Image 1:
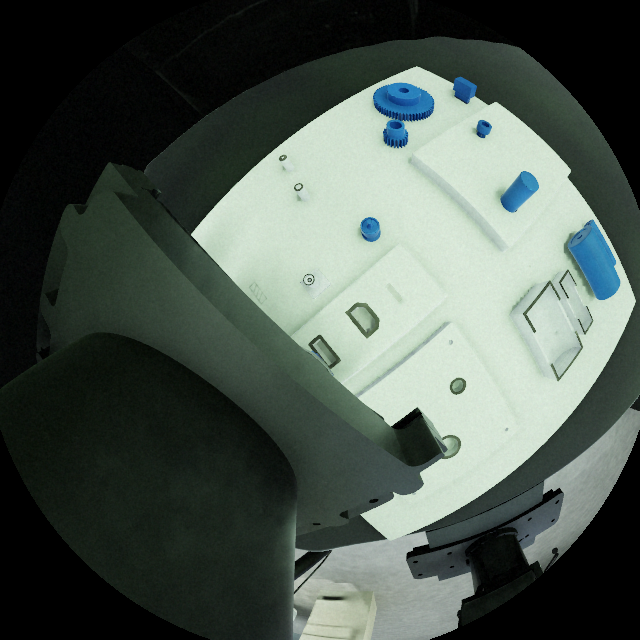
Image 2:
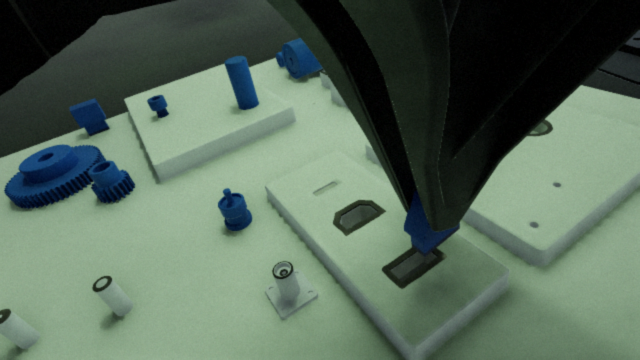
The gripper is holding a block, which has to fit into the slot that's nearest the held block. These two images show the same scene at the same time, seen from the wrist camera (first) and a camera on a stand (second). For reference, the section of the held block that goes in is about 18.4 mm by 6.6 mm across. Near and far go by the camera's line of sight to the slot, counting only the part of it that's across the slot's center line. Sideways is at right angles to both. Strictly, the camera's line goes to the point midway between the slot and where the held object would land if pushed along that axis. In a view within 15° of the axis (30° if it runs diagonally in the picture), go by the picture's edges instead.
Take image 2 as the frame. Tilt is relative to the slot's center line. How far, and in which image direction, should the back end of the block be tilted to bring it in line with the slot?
4° to the right

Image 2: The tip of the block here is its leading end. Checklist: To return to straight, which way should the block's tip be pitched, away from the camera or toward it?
The tip should be pitched 5° toward the camera.

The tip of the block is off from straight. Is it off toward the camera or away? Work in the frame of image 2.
away

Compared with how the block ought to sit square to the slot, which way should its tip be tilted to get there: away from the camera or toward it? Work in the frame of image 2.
Toward it

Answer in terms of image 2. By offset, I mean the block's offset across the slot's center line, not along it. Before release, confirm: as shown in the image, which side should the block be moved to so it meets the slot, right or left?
Left

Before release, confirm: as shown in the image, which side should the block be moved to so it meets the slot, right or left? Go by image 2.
Left

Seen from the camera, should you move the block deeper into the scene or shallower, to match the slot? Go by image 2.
Shallower
